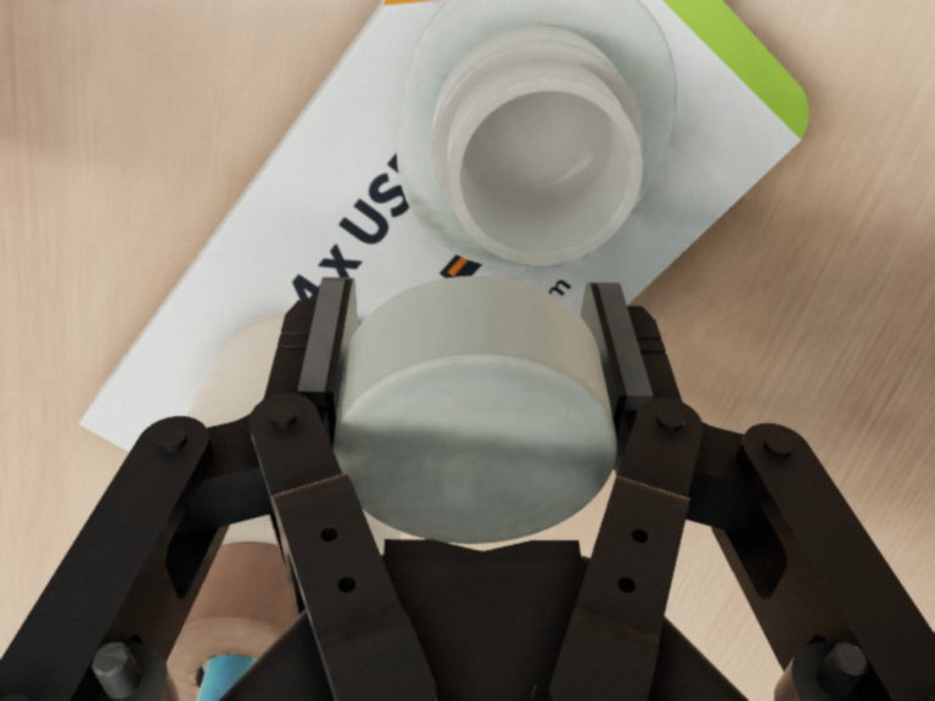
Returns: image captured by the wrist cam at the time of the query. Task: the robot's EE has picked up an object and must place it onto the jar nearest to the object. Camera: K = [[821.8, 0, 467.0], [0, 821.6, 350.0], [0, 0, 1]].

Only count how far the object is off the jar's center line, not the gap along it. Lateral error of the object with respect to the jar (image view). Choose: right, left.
Left
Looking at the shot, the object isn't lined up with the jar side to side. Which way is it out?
Left
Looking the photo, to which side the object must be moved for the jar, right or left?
Right
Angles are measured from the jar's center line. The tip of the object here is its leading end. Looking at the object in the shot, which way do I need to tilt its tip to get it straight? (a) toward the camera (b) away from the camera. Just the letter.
b
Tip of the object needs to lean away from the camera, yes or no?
Yes
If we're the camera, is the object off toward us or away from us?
away from us
